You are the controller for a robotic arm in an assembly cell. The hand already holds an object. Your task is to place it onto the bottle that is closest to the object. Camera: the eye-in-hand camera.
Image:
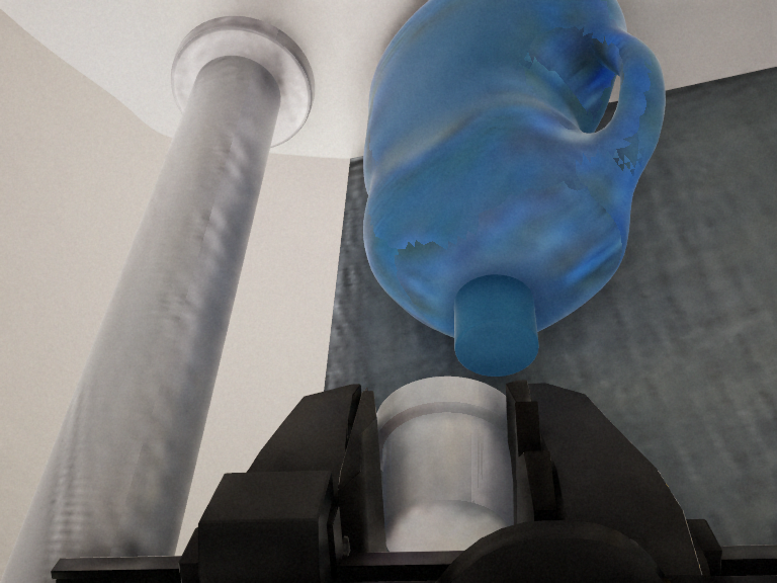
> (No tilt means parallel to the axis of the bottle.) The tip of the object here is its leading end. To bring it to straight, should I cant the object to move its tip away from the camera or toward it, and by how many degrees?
Tip toward the camera, 4°
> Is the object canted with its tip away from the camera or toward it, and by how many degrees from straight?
Tip away from the camera, 4°
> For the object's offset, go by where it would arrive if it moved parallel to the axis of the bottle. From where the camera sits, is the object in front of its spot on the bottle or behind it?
behind
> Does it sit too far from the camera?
Yes.
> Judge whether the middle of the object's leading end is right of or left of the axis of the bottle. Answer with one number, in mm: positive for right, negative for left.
-9.2
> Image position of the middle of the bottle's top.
(496, 350)
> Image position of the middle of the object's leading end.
(447, 426)
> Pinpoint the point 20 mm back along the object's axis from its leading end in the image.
(447, 523)
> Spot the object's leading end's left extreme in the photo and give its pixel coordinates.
(374, 427)
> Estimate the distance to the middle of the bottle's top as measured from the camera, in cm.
16.0 cm
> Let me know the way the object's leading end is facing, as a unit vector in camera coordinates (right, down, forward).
[0.05, -0.63, 0.77]
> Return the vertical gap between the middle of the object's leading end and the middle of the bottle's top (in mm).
15.5 mm
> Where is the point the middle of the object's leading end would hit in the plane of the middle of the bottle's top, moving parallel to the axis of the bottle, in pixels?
(447, 360)
